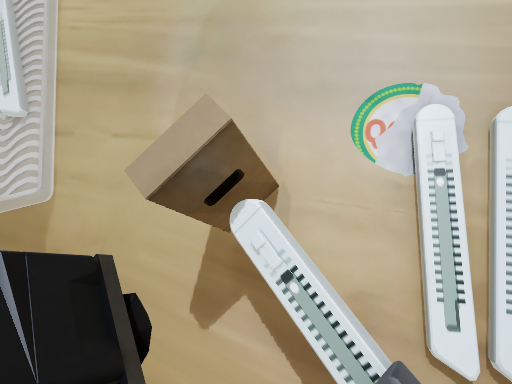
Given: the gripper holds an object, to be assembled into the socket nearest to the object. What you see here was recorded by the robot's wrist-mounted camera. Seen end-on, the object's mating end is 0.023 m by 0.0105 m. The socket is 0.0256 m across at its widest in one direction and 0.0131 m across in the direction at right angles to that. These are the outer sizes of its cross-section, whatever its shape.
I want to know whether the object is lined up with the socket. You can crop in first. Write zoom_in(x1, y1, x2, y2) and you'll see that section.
zoom_in(180, 140, 390, 350)
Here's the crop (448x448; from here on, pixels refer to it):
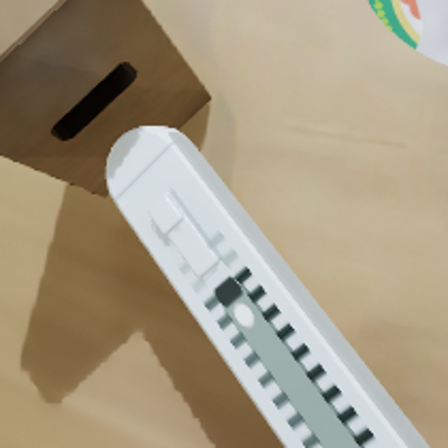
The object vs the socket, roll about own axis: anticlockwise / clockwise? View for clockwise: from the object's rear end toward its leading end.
Anticlockwise
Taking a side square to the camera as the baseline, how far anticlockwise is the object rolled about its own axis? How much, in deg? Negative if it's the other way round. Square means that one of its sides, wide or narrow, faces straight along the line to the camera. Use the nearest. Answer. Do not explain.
+24
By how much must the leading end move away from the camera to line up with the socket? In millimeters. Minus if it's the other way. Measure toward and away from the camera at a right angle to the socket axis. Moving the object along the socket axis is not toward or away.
-4.9
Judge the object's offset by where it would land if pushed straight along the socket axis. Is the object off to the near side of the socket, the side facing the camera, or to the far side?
far
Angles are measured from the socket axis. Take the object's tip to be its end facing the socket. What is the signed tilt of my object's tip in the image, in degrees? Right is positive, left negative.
5°
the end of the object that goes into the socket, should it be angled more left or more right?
left
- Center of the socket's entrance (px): (95, 102)
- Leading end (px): (127, 137)
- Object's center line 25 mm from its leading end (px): (186, 217)
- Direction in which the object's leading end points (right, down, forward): [-0.57, -0.73, 0.37]
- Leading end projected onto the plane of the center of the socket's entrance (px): (101, 108)
